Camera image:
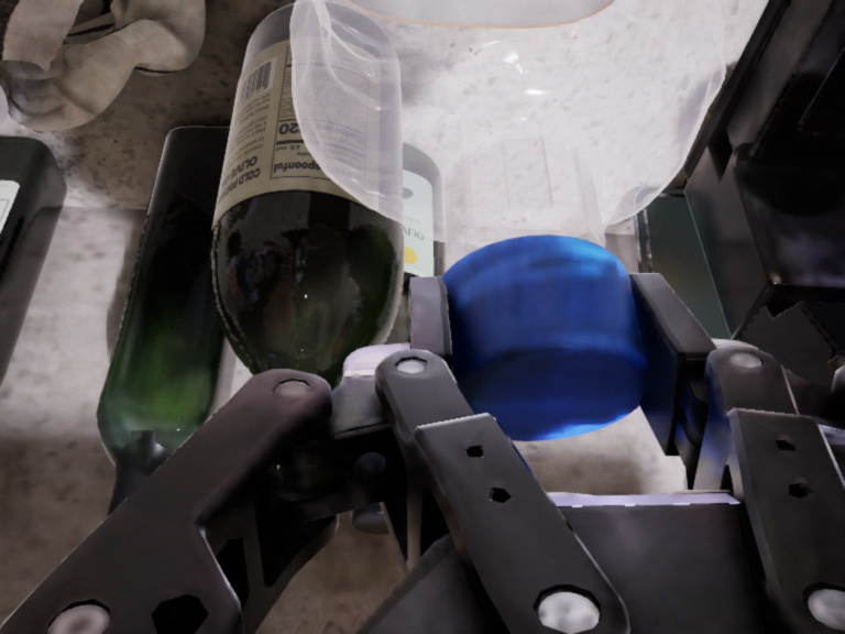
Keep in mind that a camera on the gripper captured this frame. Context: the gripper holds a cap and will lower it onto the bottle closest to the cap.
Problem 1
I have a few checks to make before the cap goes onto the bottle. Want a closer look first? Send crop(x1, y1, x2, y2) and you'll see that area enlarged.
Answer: crop(370, 70, 690, 390)
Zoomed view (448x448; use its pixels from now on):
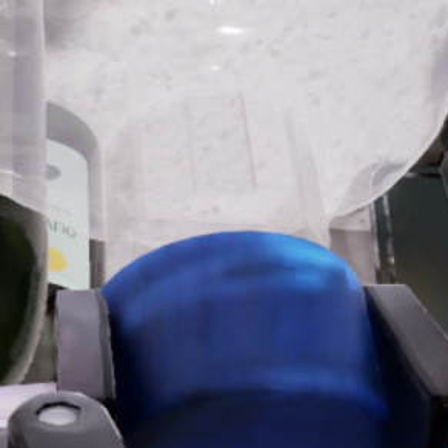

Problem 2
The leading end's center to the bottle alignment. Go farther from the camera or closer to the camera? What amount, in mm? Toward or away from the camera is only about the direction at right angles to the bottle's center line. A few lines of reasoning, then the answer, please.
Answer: Leading end at (224, 311), bottle at (217, 265)
Gap along the axis ≈ 11.1 mm
Pushed straight on, it lands at (217, 256)
Its miss has a component of 9.8 px closer to the camera
Scale that way ≈ 3.96 px/mm
Offset = 9.8 / 3.96 = 2.5 mm
Answer: Farther, 2.5 mm

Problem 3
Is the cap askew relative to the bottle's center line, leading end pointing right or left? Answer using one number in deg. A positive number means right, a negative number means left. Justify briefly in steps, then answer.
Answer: Leading end at (224, 311)
20 mm back along its center line: (238, 425)
If it were straight, that would be at (237, 421)
The difference has a component of 0.1 px right
At about 6.96 px/mm, that's 0.1 / 6.96 = 0.0 mm
Its tail end leans asin(0.0 / 20) = 0° that way
Answer: 0

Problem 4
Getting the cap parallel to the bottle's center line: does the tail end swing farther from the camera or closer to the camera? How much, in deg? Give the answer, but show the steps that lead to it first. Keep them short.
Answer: If it were straight, the cap would be seen about 53° from end-on
It's seen about 56° from end-on
Its tail end leans 56 - 53 = 3° farther from the camera, so its leading end points closer to the camera
Answer: Closer, 3 deg
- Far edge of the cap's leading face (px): (232, 379)
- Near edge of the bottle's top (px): (208, 188)
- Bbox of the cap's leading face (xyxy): [89, 226, 361, 380]
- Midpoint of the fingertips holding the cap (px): (223, 346)
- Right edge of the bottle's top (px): (331, 251)
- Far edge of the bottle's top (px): (225, 331)
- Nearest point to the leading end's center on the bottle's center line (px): (224, 320)
